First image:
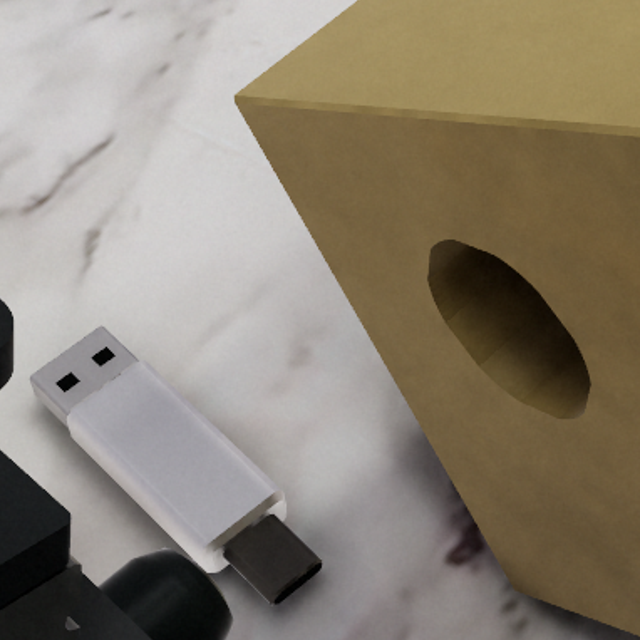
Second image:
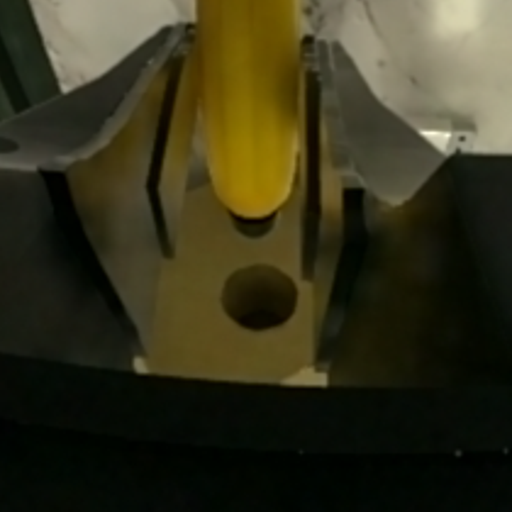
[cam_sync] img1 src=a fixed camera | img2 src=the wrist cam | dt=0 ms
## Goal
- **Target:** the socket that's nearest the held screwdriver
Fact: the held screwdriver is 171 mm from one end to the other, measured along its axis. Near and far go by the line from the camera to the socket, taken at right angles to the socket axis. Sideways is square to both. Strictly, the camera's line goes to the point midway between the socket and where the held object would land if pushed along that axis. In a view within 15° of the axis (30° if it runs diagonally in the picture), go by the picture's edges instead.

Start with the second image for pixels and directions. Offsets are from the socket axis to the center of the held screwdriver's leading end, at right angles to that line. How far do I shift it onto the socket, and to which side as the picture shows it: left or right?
0.6 mm to the right

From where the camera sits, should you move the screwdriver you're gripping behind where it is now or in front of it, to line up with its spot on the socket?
Behind
